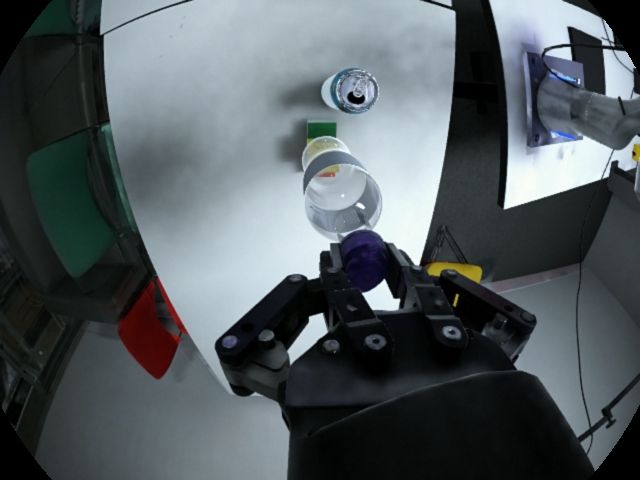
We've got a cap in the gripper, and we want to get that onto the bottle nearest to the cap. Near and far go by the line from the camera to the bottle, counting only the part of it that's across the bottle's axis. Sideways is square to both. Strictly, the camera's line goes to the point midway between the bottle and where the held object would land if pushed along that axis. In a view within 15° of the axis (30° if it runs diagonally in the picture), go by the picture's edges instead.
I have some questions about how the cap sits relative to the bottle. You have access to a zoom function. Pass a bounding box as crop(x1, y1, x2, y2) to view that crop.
crop(310, 190, 410, 290)
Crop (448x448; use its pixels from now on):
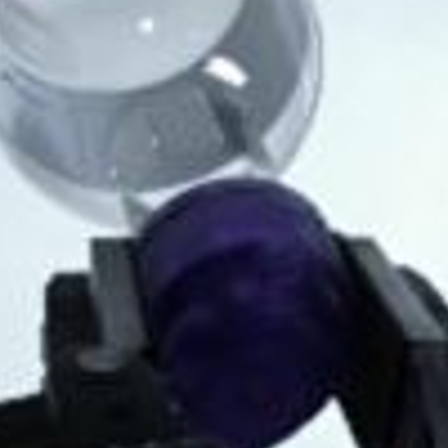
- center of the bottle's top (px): (205, 213)
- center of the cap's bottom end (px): (231, 268)
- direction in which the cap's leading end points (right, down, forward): [-0.01, -0.55, 0.84]
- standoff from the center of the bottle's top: 15.3 mm
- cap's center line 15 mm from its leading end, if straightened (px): (253, 330)
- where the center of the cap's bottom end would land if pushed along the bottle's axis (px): (211, 213)
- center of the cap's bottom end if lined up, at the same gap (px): (225, 268)
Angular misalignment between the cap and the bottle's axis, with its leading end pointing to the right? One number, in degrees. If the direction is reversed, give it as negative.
3
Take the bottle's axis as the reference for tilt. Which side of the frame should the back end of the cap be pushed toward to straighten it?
Right
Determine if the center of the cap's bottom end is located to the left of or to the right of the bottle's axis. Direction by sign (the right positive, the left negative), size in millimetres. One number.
0.9
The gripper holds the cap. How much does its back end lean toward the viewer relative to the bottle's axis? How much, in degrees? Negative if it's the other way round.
1
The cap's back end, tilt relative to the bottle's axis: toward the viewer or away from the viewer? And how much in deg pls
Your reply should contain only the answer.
1° toward
